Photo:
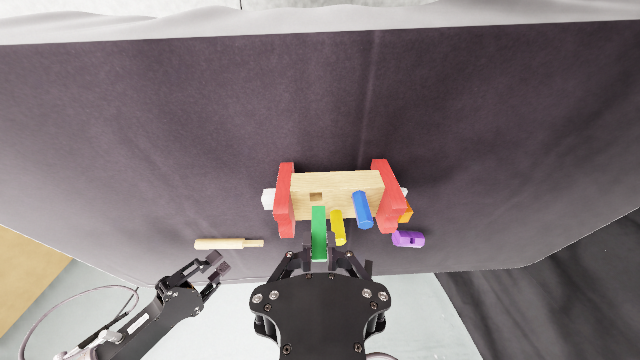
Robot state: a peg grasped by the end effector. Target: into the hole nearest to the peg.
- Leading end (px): (318, 208)
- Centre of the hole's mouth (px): (315, 197)
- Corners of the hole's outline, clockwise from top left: (308, 192), (322, 192), (322, 201), (309, 201)
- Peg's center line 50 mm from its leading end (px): (319, 256)
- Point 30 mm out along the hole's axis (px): (316, 218)
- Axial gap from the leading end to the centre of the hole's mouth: 16 mm
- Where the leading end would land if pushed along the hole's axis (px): (318, 197)
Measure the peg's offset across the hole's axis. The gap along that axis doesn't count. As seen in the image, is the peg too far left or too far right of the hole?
Too far right
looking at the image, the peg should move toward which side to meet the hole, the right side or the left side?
the left side
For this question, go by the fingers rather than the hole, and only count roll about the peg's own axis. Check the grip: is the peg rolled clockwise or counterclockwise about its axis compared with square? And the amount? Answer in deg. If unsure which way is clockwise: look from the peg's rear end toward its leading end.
Hard to tell from this view: somewhere between 17° clockwise and 11° counterclockwise. I'd look again from closer, or from another side.
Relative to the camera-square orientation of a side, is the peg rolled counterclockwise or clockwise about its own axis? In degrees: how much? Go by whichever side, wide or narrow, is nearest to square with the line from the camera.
Unclear from this view: probably between 23° clockwise and 5° counterclockwise. A closer look or another angle would help.
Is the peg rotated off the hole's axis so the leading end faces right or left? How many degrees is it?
Right, 2°
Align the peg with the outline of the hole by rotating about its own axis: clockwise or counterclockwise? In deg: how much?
Hard to tell from this view: somewhere between 17° clockwise and 11° counterclockwise. A closer look or another angle would help.
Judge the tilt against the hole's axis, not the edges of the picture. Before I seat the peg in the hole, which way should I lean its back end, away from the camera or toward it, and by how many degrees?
Toward the camera, by 16 degrees.
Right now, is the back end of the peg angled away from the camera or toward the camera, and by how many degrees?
Away from the camera, 16 degrees
